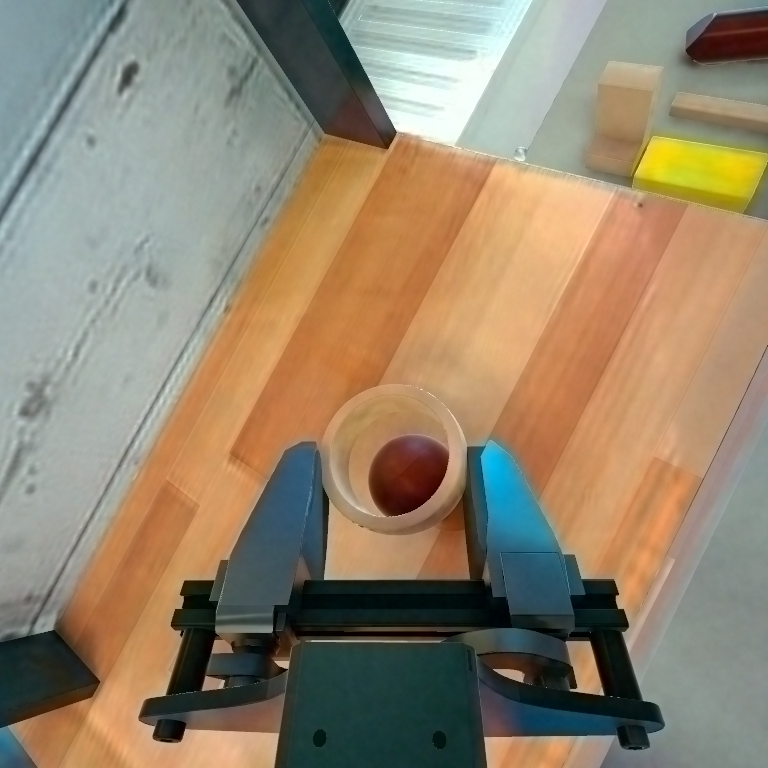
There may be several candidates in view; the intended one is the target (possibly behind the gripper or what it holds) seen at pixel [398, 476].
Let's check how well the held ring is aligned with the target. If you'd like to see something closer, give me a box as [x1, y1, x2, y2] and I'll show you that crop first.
[330, 370, 560, 600]
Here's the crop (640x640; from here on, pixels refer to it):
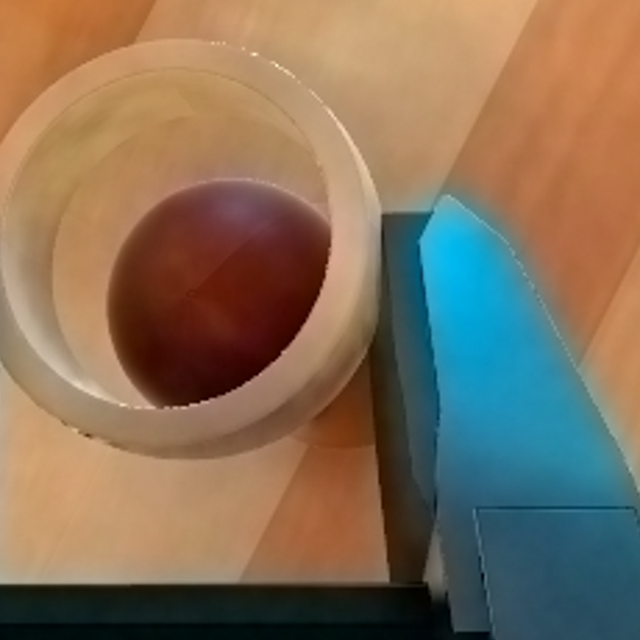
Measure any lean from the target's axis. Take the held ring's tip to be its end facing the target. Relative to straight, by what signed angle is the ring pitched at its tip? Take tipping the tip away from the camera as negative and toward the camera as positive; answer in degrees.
-3°
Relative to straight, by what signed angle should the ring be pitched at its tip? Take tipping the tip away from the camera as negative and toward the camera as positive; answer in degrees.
+3°
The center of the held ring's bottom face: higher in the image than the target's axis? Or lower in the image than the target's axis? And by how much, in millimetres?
higher, 3.8 mm
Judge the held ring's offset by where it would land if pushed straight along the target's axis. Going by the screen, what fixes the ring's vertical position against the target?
Bring it lower
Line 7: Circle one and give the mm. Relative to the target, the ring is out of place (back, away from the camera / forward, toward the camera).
Forward, toward the camera, 1.4 mm
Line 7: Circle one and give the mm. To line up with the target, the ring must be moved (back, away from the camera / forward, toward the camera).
Back, away from the camera, 1.4 mm
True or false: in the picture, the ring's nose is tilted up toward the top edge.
False
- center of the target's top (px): (190, 297)
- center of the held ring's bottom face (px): (198, 263)
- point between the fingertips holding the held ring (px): (181, 248)
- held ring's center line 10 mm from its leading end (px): (174, 243)
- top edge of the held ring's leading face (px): (241, 86)
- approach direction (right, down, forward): [0.35, 0.23, 0.91]
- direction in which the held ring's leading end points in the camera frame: [0.28, 0.35, 0.90]
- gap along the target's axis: 3.8 mm
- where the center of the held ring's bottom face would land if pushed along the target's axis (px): (209, 266)
